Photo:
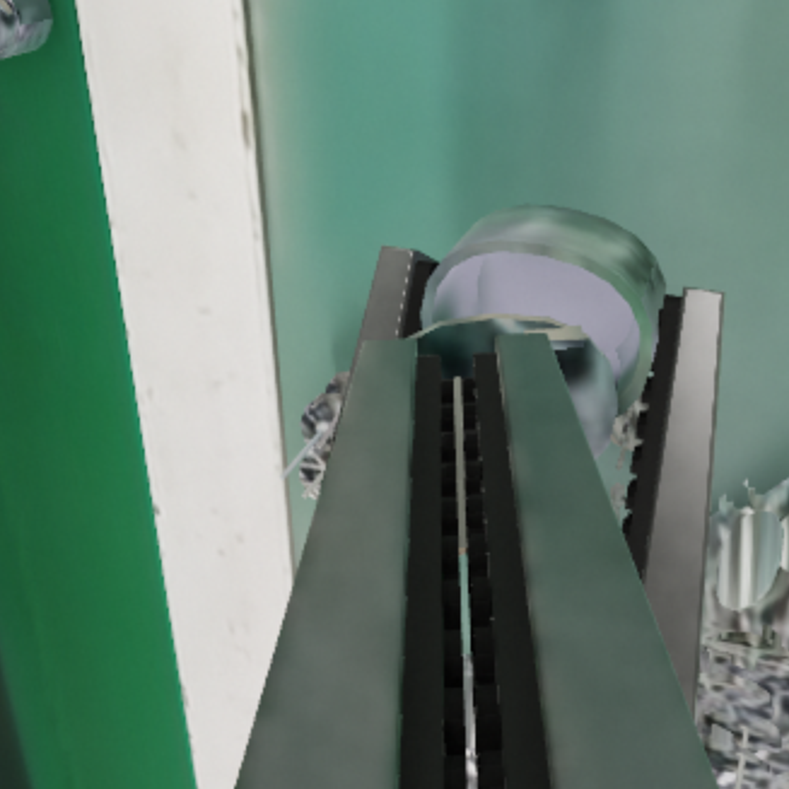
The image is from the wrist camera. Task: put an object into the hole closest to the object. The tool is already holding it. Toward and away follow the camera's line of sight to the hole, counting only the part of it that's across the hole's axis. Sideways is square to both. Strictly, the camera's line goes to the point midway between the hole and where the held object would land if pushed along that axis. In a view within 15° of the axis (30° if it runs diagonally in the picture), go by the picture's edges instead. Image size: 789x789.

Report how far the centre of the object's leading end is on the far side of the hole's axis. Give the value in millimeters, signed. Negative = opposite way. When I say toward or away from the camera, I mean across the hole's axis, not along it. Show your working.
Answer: Leading end at (495, 405), hole at (532, 337)
Gap along the axis ≈ 14.6 mm
Pushed straight in, it lands at (532, 336)
Its miss has a component of 0.8 px toward the camera
Scale that way ≈ 7.58 px/mm
Offset = 0.8 / 7.58 = 0.1 mm
Answer: -0.1
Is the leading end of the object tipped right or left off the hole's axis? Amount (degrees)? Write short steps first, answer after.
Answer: Leading end at (495, 405)
10 mm back along its center line: (502, 463)
If it were straight, that would be at (463, 464)
The difference has a component of 33.4 px right
At about 11.31 px/mm, that's 33.4 / 11.31 = 3.0 mm
Its rear end leans asin(3.0 / 10) = 17° that way, so its leading end points left
Answer: 17° left
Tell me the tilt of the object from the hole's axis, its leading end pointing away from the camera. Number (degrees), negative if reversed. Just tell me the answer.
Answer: 10
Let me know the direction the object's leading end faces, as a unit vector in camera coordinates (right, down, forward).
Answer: [-0.07, -0.35, 0.94]
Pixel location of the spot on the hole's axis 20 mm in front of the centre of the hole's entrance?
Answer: (479, 436)
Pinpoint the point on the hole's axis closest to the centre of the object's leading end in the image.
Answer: (495, 406)
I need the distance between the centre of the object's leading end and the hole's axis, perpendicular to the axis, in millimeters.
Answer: 0.1
